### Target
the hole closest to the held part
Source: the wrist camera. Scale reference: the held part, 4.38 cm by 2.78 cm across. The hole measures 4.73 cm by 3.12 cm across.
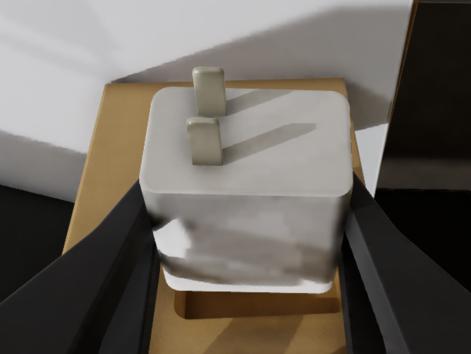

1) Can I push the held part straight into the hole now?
No. Tilt the held part's back end 15 degrees away from the viewer, pivoting on its leading end. Turn it 4 degrees anticlockwise, as seen from its back end. Move the held part 2.3 mm to the right and 2.0 mm away from the viewer. Then push it straight in.
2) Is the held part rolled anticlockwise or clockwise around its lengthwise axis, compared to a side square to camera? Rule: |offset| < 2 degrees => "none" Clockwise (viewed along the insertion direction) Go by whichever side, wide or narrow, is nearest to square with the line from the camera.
clockwise
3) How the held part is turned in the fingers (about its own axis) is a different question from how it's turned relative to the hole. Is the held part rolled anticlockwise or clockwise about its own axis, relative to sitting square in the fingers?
clockwise
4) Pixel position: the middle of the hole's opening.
(261, 269)
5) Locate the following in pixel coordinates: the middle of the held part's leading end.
(251, 243)
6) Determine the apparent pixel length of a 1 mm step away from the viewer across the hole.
2.8
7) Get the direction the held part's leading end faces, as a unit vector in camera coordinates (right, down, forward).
[-0.03, 0.61, 0.79]
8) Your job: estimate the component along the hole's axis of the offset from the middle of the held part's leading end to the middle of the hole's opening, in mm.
13.1 mm
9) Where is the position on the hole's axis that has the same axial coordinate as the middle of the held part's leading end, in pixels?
(260, 237)
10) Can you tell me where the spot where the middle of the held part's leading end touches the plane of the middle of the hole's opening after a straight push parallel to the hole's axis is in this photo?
(253, 275)
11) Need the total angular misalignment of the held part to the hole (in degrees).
15 degrees
